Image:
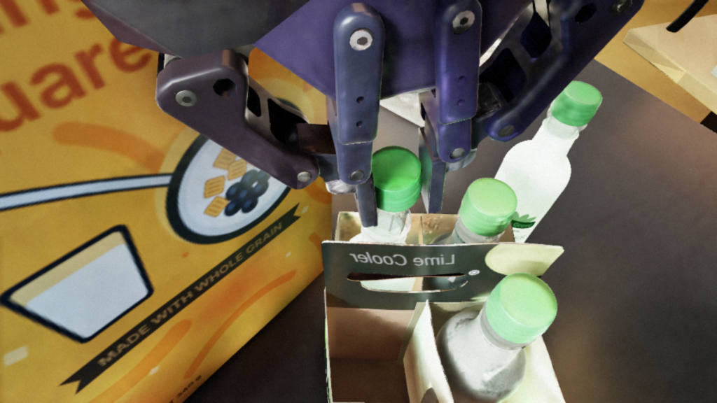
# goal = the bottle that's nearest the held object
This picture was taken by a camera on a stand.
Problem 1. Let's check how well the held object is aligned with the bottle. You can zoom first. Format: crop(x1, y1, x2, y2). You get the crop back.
crop(330, 160, 430, 260)
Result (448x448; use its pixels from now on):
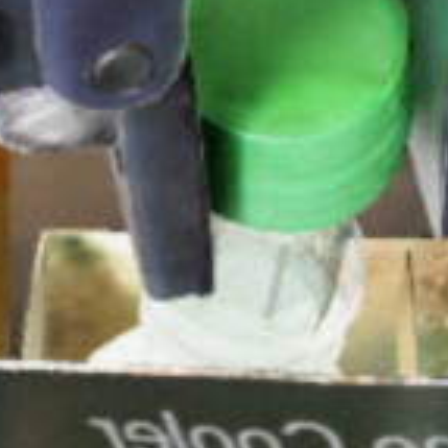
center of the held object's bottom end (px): (286, 131)
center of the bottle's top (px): (271, 173)
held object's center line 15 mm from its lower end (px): (284, 47)
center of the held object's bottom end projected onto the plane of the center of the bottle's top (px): (277, 174)

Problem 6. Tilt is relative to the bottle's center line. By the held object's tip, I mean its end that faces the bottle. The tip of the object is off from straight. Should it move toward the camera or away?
toward

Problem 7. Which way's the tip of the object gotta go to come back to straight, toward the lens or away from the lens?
Toward

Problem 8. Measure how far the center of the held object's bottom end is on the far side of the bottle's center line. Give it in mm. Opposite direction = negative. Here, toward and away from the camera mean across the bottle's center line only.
0.0

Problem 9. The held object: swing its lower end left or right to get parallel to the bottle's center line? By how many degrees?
left, 7°

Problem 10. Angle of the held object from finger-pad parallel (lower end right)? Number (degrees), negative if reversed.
1
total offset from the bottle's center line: 0.6 mm
